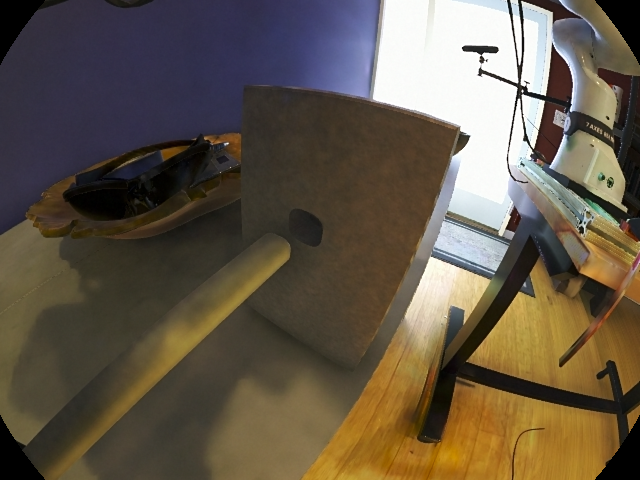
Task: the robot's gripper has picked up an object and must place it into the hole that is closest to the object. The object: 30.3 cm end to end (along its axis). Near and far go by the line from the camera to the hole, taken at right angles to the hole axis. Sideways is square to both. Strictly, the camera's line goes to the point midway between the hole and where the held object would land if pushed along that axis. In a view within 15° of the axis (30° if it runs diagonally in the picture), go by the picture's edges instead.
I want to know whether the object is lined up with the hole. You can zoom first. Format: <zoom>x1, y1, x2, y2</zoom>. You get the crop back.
<zoom>210, 180, 380, 350</zoom>
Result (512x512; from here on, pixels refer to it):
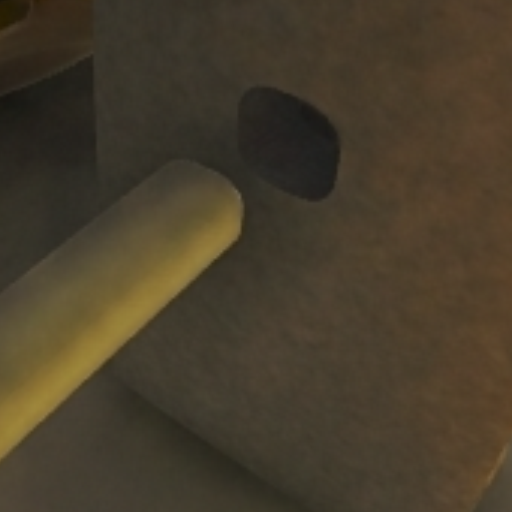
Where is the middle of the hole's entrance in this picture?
(285, 144)
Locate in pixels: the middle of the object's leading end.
(208, 195)
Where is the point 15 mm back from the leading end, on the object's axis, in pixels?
(118, 272)
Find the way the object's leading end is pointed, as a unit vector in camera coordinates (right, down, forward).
[0.50, -0.50, 0.71]
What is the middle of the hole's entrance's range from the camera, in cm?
8.2 cm
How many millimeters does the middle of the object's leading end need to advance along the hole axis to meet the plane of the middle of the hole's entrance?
6.0 mm
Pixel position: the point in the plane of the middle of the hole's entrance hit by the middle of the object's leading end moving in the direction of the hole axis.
(241, 172)
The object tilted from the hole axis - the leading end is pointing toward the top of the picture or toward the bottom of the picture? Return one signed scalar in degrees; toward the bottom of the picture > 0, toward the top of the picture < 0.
-5
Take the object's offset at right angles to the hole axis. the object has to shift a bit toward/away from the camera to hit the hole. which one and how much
toward, 8.5 mm
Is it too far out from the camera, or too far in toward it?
Too far out from the camera, 8.5 mm.
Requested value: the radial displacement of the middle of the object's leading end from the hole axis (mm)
8.5
